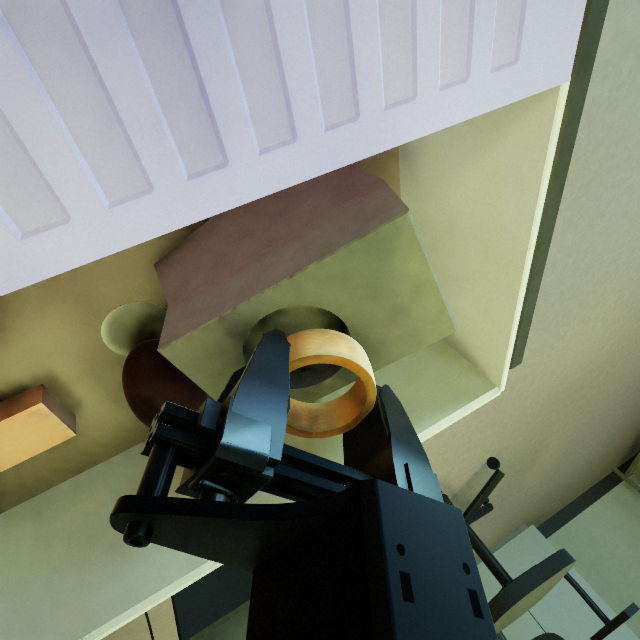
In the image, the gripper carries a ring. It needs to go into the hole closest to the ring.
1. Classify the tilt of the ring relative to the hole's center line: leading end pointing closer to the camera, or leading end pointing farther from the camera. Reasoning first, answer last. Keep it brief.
If it were straight, the ring would be seen about 45° from end-on
It's seen about 41° from end-on
Its tail end leans 45 - 41 = 4° closer to the camera, so its leading end points farther from the camera
Answer: farther

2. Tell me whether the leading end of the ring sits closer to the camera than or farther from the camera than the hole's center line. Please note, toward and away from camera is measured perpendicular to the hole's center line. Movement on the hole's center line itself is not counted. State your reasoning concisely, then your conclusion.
Leading end at [316, 371], hole at [298, 350]
Gap along the axis ≈ 7.5 mm
Pushed straight in, it lands at [313, 358]
Its miss has a component of 10.8 px farther from the camera
Scale that way ≈ 1.91 px/mm
Offset = 10.8 / 1.91 = 5.7 mm
Answer: farther

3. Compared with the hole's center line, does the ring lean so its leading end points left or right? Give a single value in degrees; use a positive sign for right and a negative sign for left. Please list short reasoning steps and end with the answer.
Leading end at [316, 371]
10 mm back along its center line: [318, 390]
If it were straight, that would be at [320, 391]
The difference has a component of 2.0 px left
At about 2.81 px/mm, that's 2.0 / 2.81 = 0.7 mm
Its tail end leans asin(0.7 / 10) = 4° that way, so its leading end points right
Answer: 4

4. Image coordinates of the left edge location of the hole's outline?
[244, 361]

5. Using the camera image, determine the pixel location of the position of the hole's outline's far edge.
[305, 387]

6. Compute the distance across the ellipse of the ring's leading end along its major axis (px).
106 px

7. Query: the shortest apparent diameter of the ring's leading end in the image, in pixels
81 px

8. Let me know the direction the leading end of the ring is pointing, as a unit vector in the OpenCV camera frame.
[-0.08, -0.55, 0.83]

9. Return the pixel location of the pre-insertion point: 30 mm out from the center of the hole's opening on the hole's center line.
[308, 411]
